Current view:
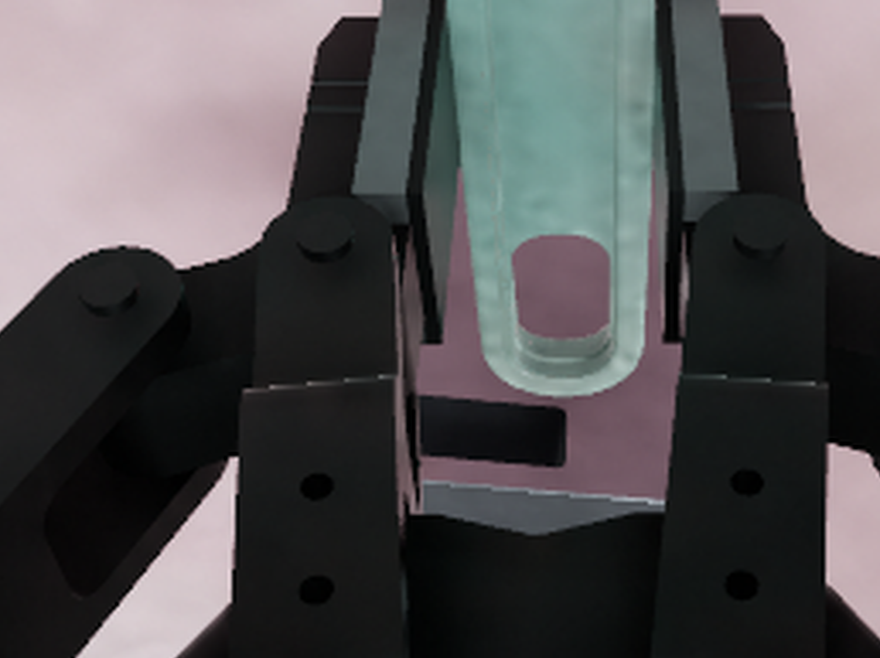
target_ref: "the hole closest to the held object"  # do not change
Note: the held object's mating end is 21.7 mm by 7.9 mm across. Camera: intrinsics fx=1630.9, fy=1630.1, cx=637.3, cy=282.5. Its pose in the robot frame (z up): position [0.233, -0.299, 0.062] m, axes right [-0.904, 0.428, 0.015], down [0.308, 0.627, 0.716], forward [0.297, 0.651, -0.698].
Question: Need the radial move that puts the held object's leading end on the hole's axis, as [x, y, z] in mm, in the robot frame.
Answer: [7.5, -5.2, -11.6]
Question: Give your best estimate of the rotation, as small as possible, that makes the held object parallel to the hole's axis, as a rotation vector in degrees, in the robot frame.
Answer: [0, 0, -9]
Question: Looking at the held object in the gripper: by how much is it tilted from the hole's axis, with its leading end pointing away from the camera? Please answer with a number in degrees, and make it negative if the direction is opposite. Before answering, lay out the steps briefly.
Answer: If it were straight, the held object would be seen about 41° from end-on
It's seen about 41° from end-on
Its tail end leans 41 - 41 = 0°
Final answer: 0
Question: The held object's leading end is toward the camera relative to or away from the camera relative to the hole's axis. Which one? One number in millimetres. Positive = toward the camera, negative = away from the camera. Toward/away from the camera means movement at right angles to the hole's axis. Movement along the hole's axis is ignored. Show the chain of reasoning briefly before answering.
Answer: Leading end at [564, 378], hole at [483, 430]
Gap along the axis ≈ 27.1 mm
Pushed straight in, it lands at [540, 496]
Its miss has a component of 56.0 px toward the camera
Scale that way ≈ 5.26 px/mm
Offset = 56.0 / 5.26 = 10.6 mm
Final answer: 10.6
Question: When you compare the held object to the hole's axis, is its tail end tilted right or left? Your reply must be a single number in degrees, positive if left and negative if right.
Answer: 9
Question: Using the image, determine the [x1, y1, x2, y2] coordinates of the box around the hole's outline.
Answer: [395, 392, 567, 468]
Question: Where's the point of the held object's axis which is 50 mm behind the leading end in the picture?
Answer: [555, 94]
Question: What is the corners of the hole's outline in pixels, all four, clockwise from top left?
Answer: [402, 392], [567, 408], [565, 468], [395, 453]
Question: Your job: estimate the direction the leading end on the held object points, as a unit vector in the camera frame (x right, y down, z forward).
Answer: [-0.01, 0.69, 0.72]
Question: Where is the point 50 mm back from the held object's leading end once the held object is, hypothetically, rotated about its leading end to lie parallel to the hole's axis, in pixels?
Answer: [620, 96]
